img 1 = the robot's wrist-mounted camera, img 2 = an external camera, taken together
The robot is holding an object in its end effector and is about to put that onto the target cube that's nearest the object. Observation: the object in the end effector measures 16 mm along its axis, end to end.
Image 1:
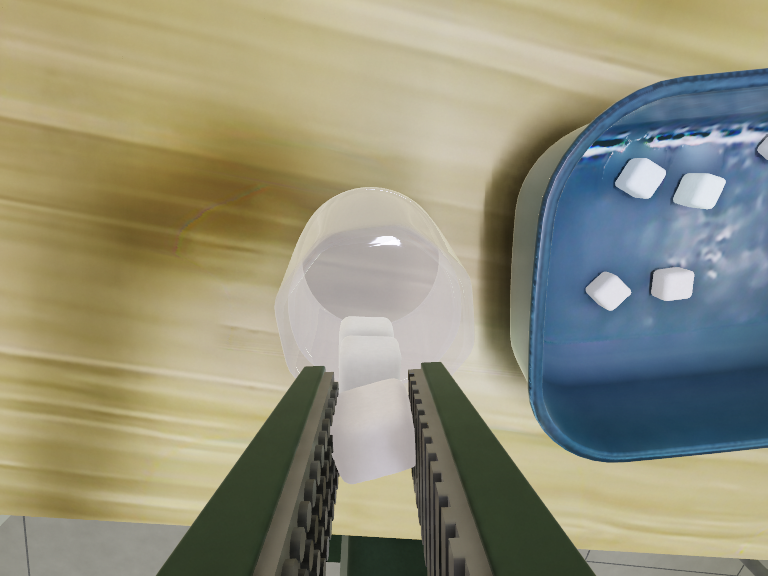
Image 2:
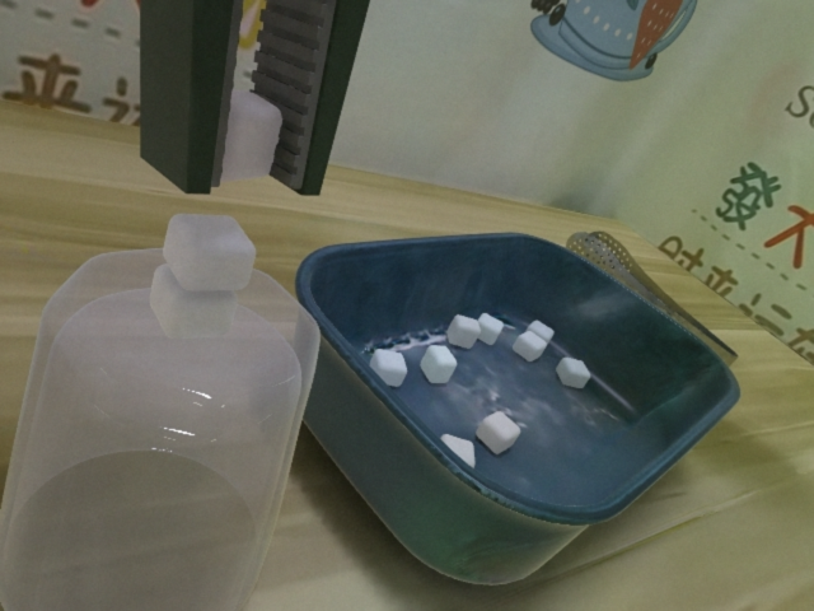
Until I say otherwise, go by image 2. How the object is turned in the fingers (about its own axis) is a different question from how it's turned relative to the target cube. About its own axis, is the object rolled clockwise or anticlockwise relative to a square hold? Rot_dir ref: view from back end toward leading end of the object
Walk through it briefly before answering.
Across its leading end, its midline runs from [208, 158] to [246, 183]
Square in the fingers, that would run from [214, 158] to [240, 183]
So it's rolled about 15° anticlockwise
Answer: anticlockwise

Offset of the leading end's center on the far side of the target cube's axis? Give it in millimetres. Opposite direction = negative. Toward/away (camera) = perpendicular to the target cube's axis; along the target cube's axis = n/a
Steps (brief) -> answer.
Image 2: leading end at [227, 170], target cube at [215, 227]
Image 1: leading end at [374, 404], target cube at [369, 382]
Let g be the gap along the axis, d the offset away from image 2's camera, and s the offset to the right in image 2
s ≈ -0.5 mm
In image 2 it looks 12.7 mm out along the axis: 0.89 g + 0.46 d = 12.7
In image 1 it looks 5.0 mm out along the axis: 0.52 g - 0.73 d + 0.44 s = 5.0
Solving: g = 13.1 mm, d = 2.2 mm
Answer: 2.2

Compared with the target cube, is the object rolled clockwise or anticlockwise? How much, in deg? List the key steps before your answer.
Across its leading end, its midline runs from [208, 158] to [246, 183]
Matched to the target cube, that would run from [217, 158] to [237, 183]
So it's rolled about 20° anticlockwise
Answer: 20° anticlockwise
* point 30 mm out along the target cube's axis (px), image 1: [373, 468]
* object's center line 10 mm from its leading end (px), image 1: [374, 433]
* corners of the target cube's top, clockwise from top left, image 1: [341, 354], [401, 356], [396, 407], [339, 406]
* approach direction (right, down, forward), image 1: [-0.05, -0.30, 0.95]
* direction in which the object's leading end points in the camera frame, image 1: [-0.03, -0.27, 0.96]
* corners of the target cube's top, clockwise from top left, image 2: [171, 209], [234, 213], [258, 246], [193, 245]
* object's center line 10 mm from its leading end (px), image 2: [236, 127]
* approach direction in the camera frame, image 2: [-0.37, 0.80, 0.47]
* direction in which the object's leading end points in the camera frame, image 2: [-0.33, 0.81, 0.48]
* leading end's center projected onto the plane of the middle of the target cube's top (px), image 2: [214, 223]
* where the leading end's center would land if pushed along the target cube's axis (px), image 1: [372, 374]
